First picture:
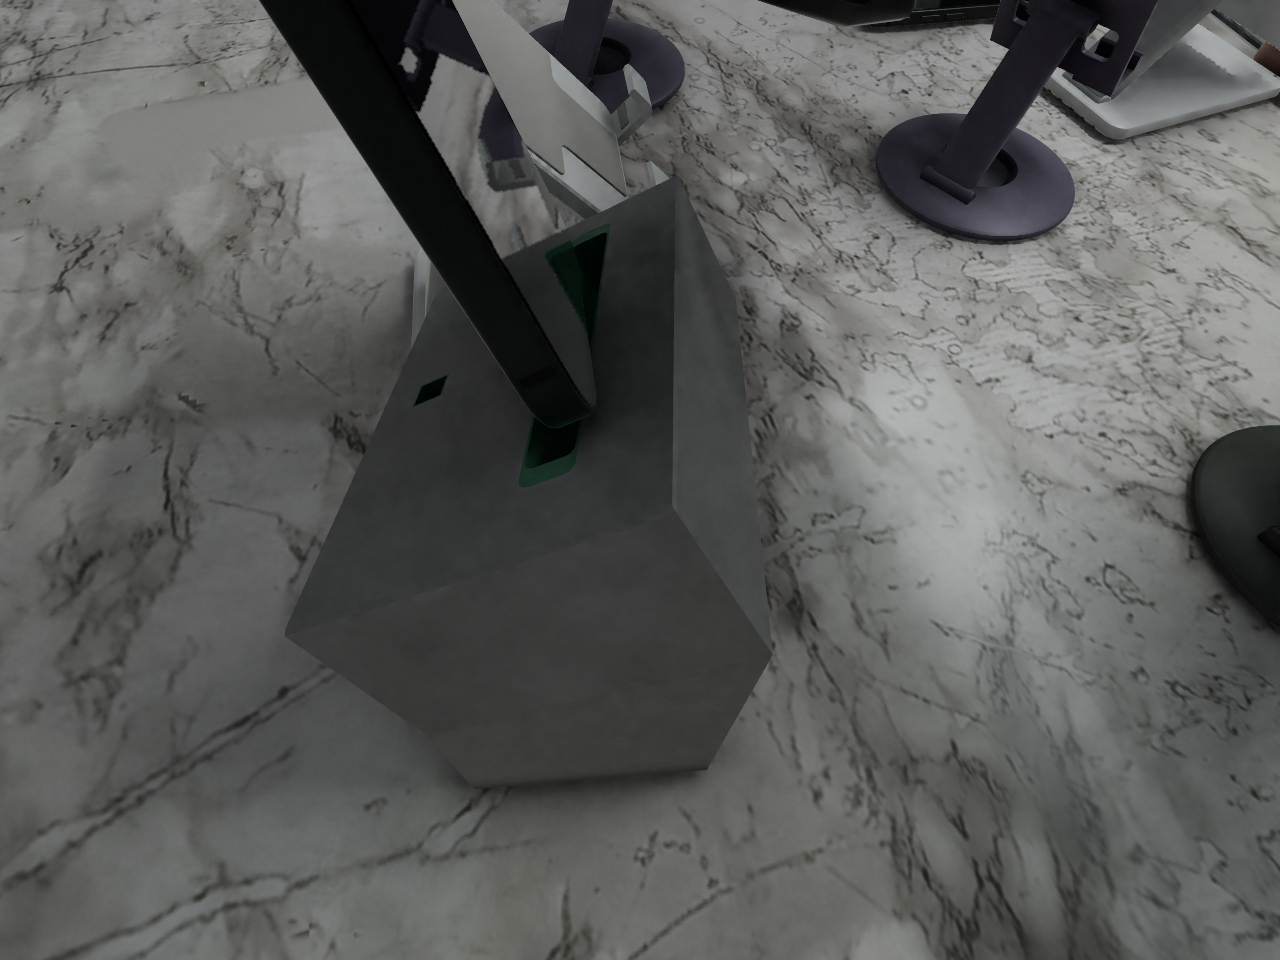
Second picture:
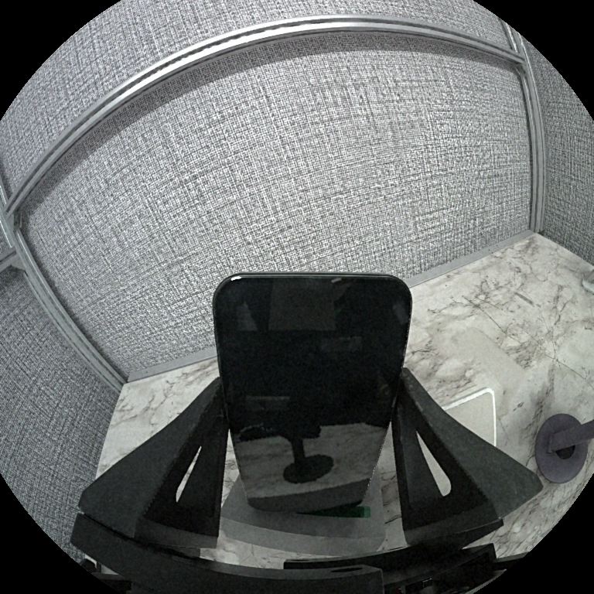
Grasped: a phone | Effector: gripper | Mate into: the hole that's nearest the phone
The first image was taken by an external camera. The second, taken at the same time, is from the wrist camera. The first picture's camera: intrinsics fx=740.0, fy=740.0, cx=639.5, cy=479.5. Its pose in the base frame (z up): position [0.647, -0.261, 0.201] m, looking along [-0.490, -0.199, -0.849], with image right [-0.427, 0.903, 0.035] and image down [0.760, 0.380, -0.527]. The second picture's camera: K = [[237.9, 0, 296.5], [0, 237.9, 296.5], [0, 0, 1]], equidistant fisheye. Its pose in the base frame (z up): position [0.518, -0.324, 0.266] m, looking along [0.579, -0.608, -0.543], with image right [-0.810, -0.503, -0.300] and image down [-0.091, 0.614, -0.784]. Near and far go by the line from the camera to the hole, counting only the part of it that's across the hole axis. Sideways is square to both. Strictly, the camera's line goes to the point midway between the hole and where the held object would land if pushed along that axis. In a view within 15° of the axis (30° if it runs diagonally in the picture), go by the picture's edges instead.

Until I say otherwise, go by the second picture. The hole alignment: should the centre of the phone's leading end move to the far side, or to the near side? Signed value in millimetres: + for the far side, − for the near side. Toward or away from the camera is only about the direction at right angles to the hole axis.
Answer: -0.1

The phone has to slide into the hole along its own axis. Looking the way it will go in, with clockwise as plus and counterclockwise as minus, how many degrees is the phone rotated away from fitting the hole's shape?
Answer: -10°

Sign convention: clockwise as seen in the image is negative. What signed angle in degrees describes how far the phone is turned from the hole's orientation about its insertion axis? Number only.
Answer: 10

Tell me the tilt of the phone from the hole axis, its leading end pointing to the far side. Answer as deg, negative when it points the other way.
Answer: 4

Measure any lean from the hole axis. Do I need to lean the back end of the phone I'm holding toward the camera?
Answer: No.
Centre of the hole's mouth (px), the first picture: [572, 329]
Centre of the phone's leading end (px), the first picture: [570, 332]
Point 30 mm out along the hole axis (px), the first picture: [478, 186]
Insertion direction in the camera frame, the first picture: [0.45, 0.65, 0.61]
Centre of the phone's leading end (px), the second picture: [305, 508]
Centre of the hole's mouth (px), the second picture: [308, 509]
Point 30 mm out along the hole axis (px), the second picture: [310, 484]
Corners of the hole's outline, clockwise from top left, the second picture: [255, 495], [364, 506], [364, 517], [251, 504]
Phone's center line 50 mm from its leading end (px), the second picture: [308, 466]
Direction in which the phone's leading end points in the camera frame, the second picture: [-0.01, 0.98, 0.20]
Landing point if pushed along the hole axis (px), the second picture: [305, 508]
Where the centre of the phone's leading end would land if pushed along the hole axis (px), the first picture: [571, 335]

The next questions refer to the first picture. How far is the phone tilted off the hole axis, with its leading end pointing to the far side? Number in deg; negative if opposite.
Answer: 1

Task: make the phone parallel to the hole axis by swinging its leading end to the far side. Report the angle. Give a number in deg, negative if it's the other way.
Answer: -1

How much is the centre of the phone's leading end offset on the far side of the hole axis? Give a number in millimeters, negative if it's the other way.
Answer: -1.7
